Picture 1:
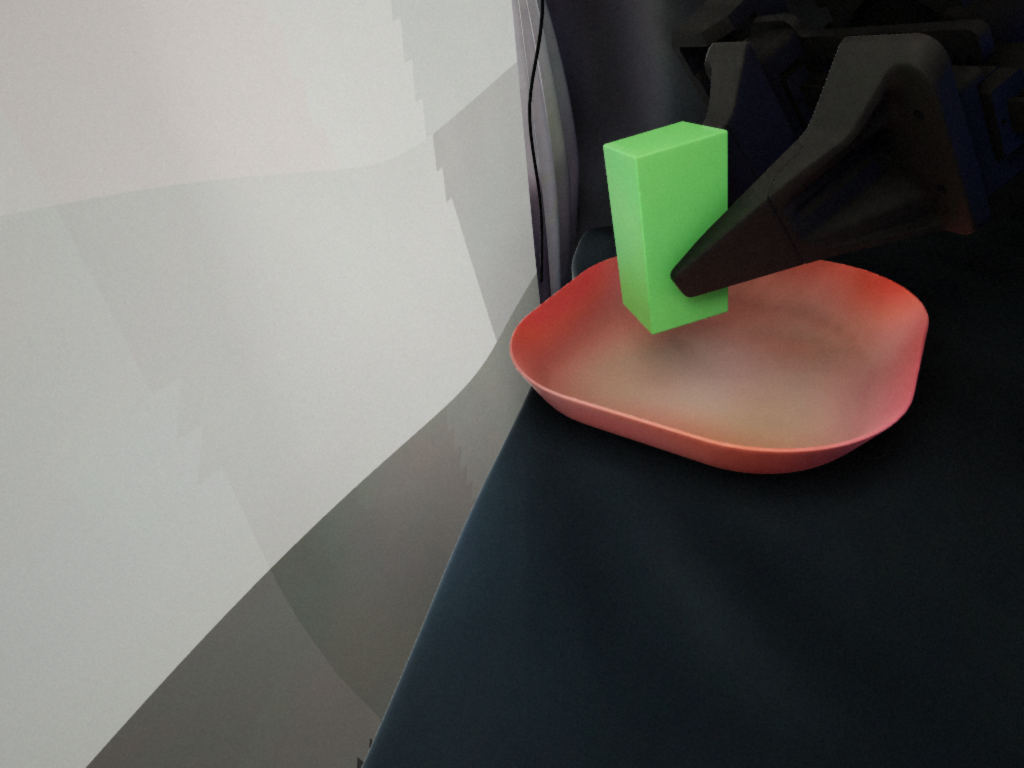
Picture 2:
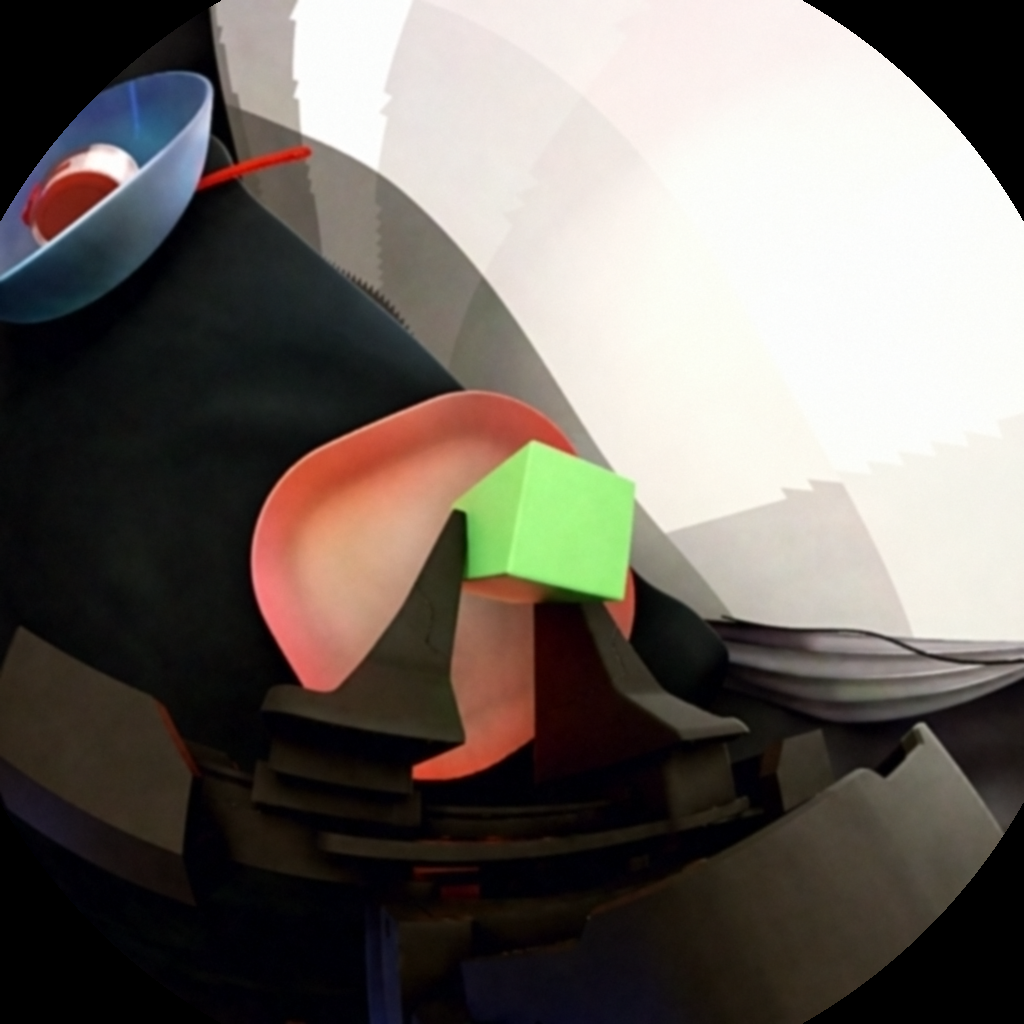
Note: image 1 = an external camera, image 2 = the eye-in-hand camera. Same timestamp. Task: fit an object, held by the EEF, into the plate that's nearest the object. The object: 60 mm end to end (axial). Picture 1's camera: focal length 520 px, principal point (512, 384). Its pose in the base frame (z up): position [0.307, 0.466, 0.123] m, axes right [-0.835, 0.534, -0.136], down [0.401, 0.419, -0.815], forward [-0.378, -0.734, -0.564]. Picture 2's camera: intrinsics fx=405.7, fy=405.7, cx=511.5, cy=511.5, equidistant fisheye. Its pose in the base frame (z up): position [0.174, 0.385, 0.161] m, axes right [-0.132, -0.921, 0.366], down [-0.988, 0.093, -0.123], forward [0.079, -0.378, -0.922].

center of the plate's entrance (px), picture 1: (705, 317)
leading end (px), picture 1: (672, 308)
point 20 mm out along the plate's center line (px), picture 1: (709, 268)
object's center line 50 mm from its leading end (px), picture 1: (663, 170)
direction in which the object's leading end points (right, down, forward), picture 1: [0.23, 0.81, 0.55]
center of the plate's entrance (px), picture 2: (464, 588)
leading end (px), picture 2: (482, 553)
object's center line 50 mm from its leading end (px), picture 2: (557, 529)
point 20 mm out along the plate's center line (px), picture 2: (481, 591)
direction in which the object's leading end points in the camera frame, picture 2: [-0.41, 0.20, 0.89]
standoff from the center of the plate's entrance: 6 mm
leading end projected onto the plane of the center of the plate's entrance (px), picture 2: (477, 554)
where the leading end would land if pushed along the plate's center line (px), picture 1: (672, 322)

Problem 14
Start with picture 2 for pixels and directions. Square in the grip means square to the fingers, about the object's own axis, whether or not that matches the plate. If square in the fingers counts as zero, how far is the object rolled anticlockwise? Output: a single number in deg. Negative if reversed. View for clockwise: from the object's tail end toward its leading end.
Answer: 0

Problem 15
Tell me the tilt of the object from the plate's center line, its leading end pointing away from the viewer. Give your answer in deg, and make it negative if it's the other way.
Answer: -2

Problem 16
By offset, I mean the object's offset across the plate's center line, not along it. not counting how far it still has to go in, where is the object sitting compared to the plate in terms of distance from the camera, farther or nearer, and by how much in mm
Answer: farther, 4 mm

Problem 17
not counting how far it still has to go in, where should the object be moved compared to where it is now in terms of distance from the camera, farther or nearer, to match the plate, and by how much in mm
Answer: nearer, 4 mm

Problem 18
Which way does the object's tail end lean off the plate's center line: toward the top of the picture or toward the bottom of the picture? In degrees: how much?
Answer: up, 5°

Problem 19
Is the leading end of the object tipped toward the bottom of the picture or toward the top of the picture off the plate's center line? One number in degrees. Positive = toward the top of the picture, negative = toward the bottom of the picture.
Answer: -5

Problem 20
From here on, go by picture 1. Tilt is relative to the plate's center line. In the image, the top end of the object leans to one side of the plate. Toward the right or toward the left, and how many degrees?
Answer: Toward the left, 5°

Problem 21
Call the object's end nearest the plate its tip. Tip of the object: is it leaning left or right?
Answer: Right.
